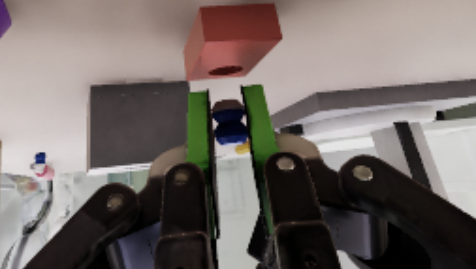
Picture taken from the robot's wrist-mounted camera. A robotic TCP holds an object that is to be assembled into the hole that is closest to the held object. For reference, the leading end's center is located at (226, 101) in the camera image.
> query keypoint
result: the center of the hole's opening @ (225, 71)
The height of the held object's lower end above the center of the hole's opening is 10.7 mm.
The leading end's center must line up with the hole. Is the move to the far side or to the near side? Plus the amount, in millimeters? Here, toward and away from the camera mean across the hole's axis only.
Can't tell exactly from this view: somewhere between 12 mm to the near side and 2 mm to the far side. I'd look again from closer, or from another side.
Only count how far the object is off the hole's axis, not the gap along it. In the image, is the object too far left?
Yes
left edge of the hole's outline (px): (208, 73)
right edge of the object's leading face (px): (240, 99)
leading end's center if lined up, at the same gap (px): (229, 98)
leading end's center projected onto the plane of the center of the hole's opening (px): (222, 75)
